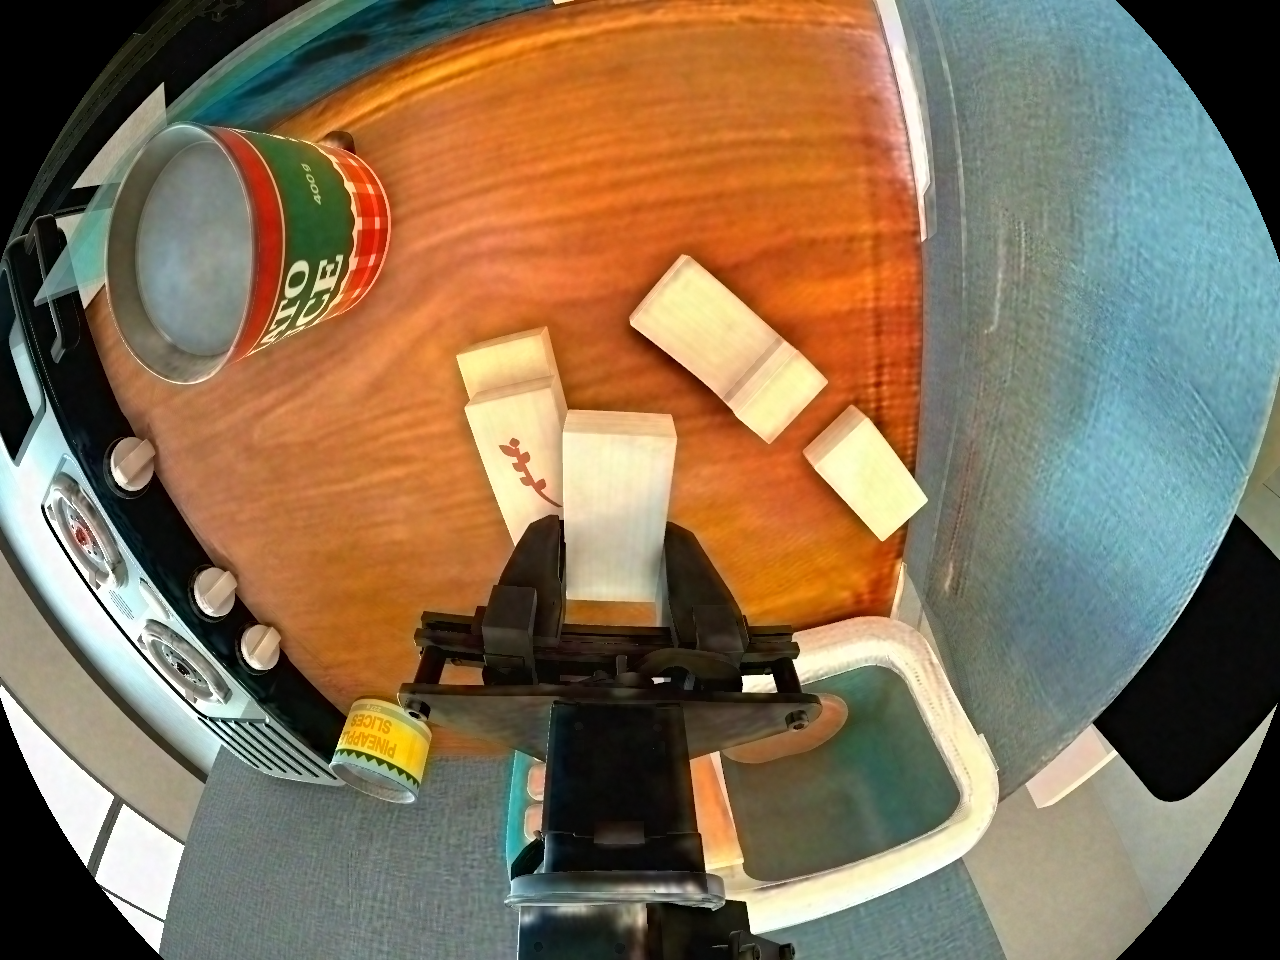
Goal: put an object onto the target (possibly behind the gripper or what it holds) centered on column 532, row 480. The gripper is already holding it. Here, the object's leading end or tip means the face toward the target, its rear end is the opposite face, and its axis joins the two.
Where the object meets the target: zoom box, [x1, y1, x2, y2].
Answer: [350, 280, 780, 710]
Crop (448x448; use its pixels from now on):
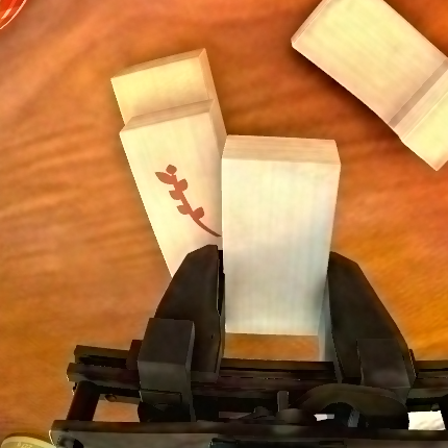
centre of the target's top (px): [189, 208]
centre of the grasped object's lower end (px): [276, 229]
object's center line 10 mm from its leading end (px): [275, 250]
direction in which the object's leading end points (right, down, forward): [-0.04, -0.53, 0.85]
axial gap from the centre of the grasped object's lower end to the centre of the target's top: 11.7 mm
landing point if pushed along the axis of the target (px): [275, 210]
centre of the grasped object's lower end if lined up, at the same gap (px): [184, 228]
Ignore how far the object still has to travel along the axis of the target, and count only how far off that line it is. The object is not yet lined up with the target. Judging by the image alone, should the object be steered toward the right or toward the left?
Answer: Toward the left
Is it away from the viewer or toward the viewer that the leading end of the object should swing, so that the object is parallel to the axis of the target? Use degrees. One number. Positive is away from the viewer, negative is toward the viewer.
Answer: 2
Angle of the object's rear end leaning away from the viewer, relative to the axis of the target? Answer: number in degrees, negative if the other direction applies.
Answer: 2
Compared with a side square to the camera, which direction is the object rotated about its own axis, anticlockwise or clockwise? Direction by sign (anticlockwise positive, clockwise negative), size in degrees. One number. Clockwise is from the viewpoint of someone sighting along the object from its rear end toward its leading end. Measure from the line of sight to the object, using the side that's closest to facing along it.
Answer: -2
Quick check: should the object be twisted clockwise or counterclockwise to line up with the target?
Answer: counterclockwise
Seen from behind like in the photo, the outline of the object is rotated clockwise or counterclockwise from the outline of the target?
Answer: clockwise
